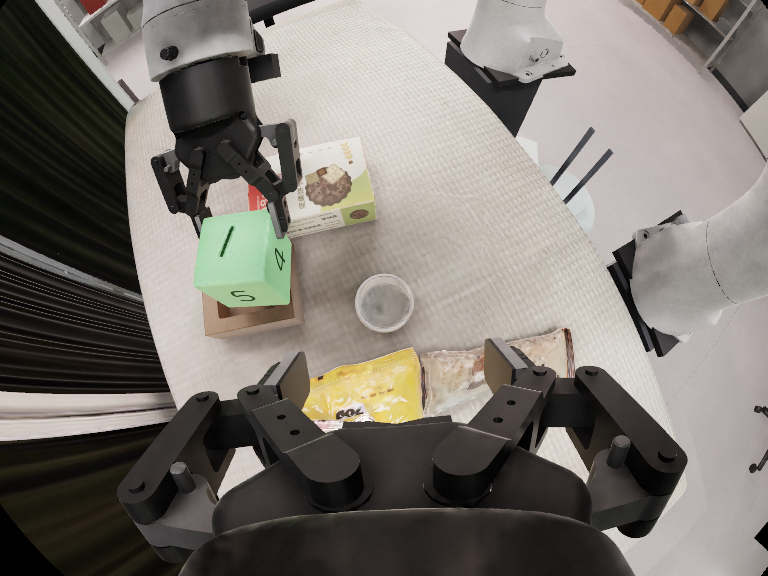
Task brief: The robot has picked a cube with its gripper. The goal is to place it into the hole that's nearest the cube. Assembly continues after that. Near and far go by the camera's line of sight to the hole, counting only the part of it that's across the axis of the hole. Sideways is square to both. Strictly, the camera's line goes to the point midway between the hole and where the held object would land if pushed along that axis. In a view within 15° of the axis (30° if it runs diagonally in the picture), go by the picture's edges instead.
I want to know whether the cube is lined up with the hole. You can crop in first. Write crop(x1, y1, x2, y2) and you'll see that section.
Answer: crop(160, 170, 350, 360)
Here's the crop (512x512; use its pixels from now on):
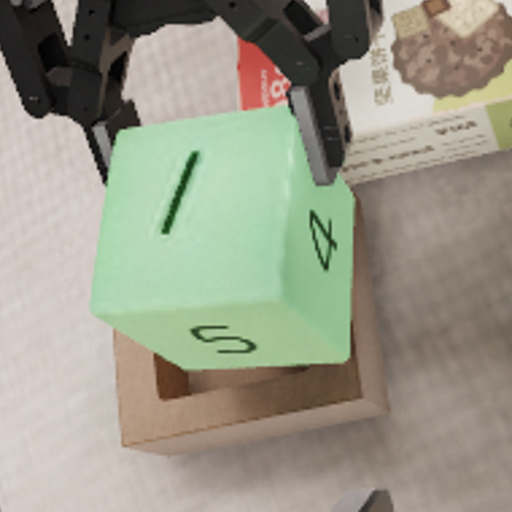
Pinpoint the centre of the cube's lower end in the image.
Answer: (268, 281)
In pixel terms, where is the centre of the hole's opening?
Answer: (222, 305)
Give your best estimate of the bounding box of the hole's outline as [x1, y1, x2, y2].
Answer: [145, 209, 311, 403]
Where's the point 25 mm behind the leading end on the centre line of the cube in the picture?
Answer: (241, 257)
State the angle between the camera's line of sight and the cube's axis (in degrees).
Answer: 32
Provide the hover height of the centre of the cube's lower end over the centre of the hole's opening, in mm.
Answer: 22.9
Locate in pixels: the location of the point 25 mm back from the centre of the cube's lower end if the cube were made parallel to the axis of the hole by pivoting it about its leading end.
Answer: (242, 262)
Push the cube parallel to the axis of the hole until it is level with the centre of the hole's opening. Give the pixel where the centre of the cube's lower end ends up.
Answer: (289, 297)
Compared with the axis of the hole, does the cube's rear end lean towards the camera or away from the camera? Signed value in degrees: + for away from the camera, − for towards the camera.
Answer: 3
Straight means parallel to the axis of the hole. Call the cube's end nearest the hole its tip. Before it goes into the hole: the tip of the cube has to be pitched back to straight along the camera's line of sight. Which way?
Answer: Away from the lens
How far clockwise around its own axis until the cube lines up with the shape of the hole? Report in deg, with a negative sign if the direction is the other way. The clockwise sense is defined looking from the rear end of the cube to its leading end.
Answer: -9
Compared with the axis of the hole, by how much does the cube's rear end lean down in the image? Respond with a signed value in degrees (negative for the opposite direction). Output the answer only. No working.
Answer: -4
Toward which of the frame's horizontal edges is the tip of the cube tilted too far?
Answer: Toward the bottom edge
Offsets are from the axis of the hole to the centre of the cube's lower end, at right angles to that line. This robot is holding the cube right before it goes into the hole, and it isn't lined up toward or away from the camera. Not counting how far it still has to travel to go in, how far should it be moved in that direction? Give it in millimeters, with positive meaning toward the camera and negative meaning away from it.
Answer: -25.2 mm
